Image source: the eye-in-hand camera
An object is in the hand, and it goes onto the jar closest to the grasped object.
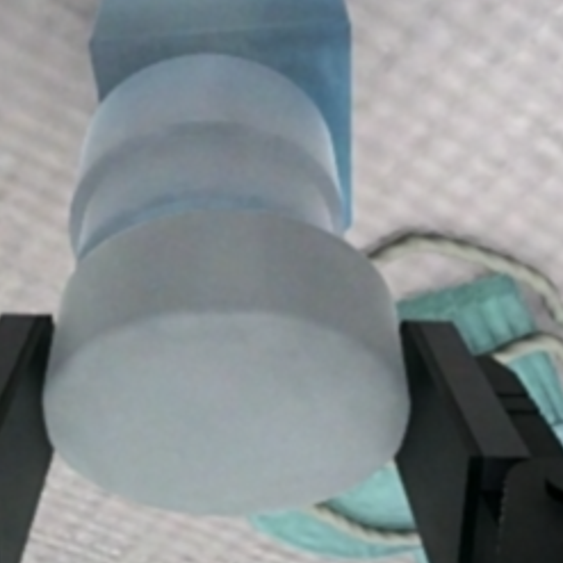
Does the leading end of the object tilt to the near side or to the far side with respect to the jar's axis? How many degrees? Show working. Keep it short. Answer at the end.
If it were straight, the object would be seen about 44° from end-on
It's seen about 52° from end-on
Its back end leans 52 - 44 = 8° to the far side, so its leading end points to the near side
So: 8 deg to the near side
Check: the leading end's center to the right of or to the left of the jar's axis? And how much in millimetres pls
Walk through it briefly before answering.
Leading end at (227, 324), jar at (206, 297)
Gap along the axis ≈ 14.8 mm
Pushed straight on, it lands at (226, 260)
Its miss has a component of 19.3 px right
Scale that way ≈ 6.02 px/mm
Offset = 19.3 / 6.02 = 3.2 mm
So: 3.2 mm right
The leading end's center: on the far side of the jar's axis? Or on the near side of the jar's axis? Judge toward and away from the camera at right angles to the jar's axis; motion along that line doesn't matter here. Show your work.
Leading end at (227, 324), jar at (206, 297)
Gap along the axis ≈ 14.8 mm
Pushed straight on, it lands at (226, 260)
Its miss has a component of 36.7 px to the near side
Scale that way ≈ 4.52 px/mm
Offset = 36.7 / 4.52 = 8.1 mm
So: near side
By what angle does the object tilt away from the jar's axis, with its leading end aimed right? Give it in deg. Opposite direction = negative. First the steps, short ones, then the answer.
Leading end at (227, 324)
10 mm back along its center line: (226, 379)
If it were straight, that would be at (227, 373)
The difference has a component of 1.5 px left
At about 7.0 px/mm, that's 1.5 / 7.0 = 0.2 mm
Its back end leans asin(0.2 / 10) = 1° that way, so its leading end points right
So: 1
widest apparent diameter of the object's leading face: 336 px
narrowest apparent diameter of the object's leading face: 211 px
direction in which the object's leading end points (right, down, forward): [0.01, -0.68, 0.73]
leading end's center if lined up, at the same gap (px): (206, 362)
